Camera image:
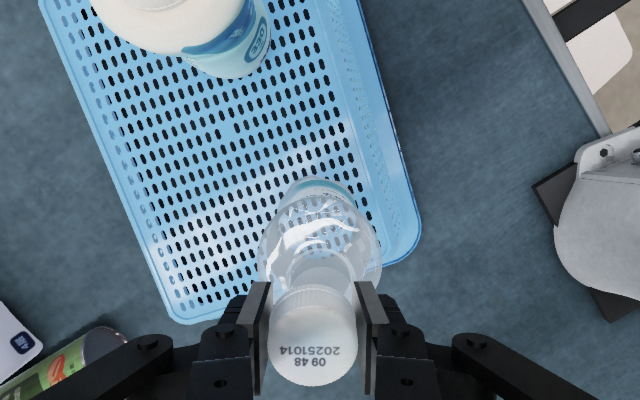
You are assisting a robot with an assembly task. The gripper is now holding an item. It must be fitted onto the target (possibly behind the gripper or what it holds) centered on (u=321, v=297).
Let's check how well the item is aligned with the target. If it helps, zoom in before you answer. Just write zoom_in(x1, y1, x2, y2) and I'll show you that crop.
zoom_in(240, 240, 400, 400)
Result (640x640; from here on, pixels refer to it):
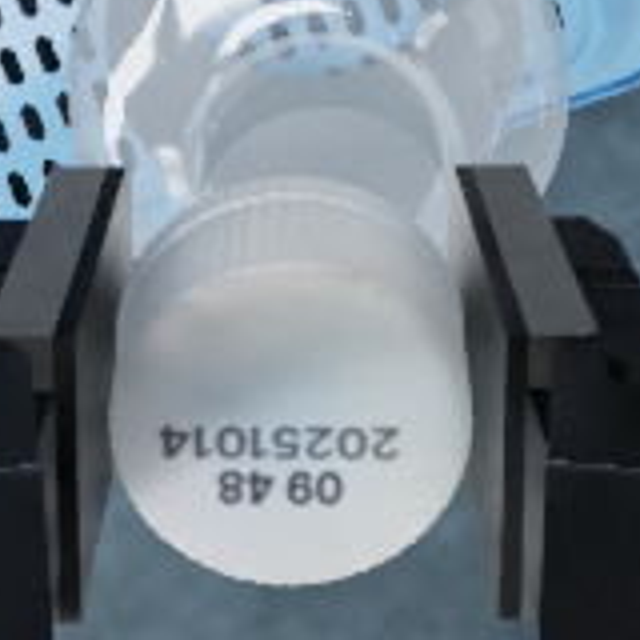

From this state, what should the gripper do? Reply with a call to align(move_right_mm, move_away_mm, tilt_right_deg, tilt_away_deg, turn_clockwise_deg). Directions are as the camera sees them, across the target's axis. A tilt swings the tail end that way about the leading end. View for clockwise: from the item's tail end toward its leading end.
align(3.3, -3.2, 0, -4, 0)
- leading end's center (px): (291, 335)
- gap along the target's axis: 14.6 mm
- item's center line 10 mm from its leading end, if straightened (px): (291, 392)
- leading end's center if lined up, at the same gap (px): (328, 299)
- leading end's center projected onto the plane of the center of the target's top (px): (291, 264)
